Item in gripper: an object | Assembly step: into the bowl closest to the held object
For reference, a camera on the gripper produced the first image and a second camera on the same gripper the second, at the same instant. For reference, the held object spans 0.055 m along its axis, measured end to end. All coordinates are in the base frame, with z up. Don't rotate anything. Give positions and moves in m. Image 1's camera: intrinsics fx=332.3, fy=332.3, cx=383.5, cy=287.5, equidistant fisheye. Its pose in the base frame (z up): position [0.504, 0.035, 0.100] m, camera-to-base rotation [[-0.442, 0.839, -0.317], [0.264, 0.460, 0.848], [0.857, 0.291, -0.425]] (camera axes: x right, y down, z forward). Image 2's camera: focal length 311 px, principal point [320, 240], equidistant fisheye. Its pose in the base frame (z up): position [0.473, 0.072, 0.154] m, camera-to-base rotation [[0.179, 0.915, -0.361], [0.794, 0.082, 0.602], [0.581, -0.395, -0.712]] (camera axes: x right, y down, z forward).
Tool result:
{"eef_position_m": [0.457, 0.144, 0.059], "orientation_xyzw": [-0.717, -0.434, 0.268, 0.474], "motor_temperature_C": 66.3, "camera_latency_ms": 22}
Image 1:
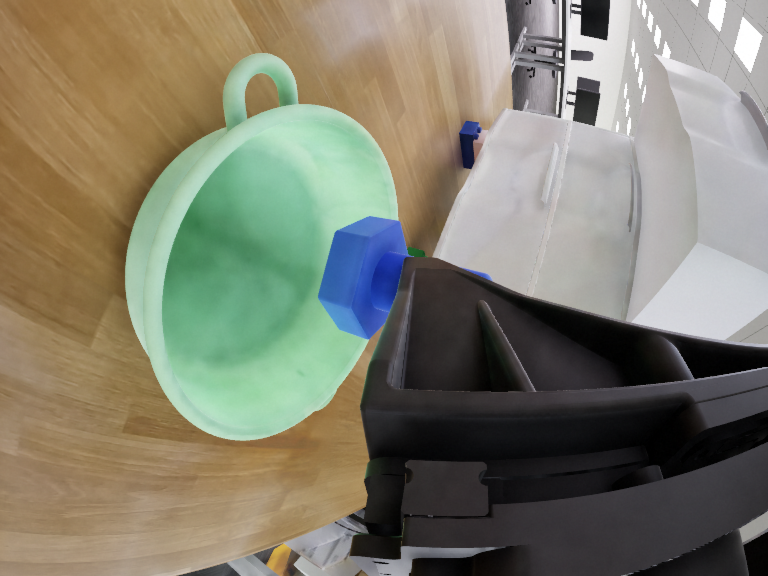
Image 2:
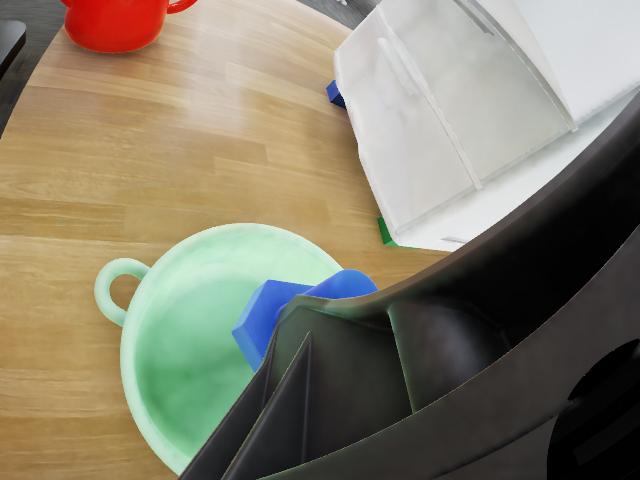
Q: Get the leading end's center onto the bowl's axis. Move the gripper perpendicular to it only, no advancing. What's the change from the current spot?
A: [0.011, 0.006, 0.000]
